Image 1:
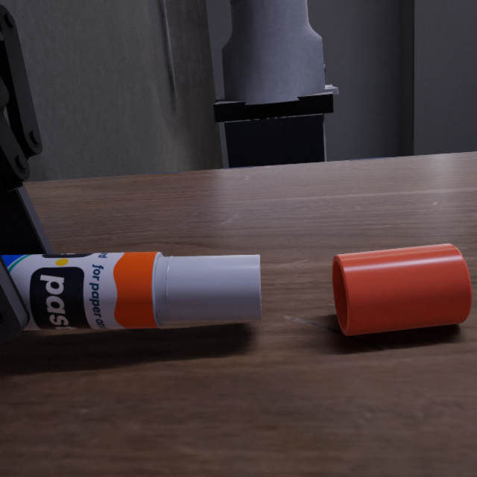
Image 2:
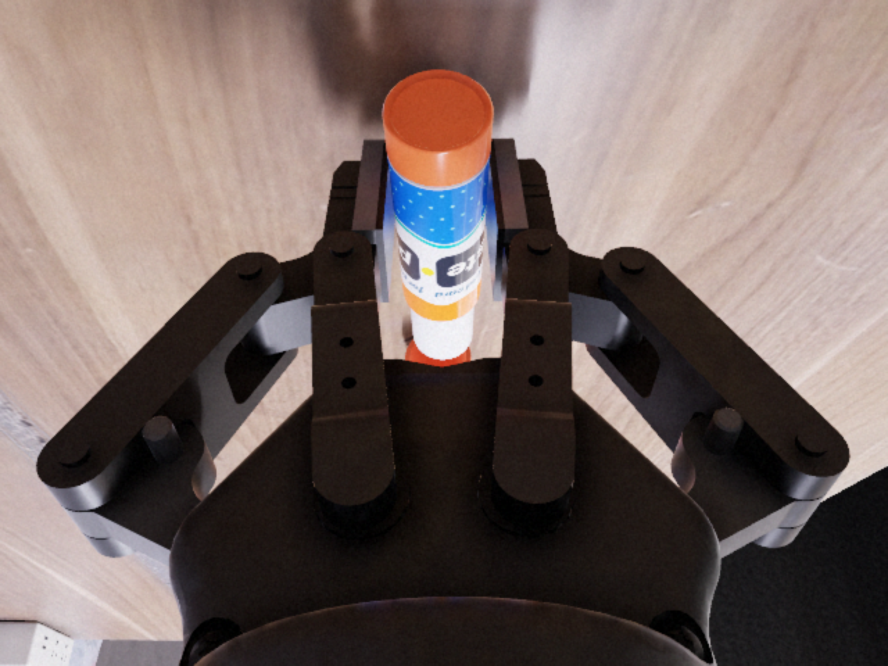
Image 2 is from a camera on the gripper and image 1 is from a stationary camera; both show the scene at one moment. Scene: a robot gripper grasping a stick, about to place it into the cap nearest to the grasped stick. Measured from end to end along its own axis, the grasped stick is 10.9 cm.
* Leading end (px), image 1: (260, 287)
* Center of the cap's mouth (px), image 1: (339, 295)
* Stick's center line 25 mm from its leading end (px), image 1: (181, 289)
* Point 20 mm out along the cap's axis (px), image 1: (275, 302)
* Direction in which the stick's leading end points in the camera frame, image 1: [1.00, -0.02, -0.04]
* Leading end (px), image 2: (442, 332)
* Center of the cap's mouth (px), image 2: (437, 356)
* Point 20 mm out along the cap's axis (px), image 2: (433, 329)
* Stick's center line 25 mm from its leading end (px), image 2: (442, 298)
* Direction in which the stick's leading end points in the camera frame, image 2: [0.01, 0.44, 0.90]
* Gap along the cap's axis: 24 mm
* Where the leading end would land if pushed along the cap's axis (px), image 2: (447, 364)
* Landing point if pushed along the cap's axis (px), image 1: (337, 279)

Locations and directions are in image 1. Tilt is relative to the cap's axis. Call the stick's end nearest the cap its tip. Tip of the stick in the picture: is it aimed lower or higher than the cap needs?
lower

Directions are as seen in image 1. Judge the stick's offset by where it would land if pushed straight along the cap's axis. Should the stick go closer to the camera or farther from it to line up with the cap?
Closer

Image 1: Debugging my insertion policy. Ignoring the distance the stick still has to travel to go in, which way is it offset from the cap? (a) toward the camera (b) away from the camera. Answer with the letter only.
b

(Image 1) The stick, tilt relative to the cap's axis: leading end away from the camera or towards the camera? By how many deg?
1.4 degrees towards

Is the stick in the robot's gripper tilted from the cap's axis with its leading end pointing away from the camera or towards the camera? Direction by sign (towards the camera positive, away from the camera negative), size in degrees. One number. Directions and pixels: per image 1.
1.4

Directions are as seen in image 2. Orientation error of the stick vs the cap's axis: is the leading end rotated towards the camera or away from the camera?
Away

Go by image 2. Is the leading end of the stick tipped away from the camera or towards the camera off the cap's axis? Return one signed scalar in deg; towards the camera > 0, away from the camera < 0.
-4.3
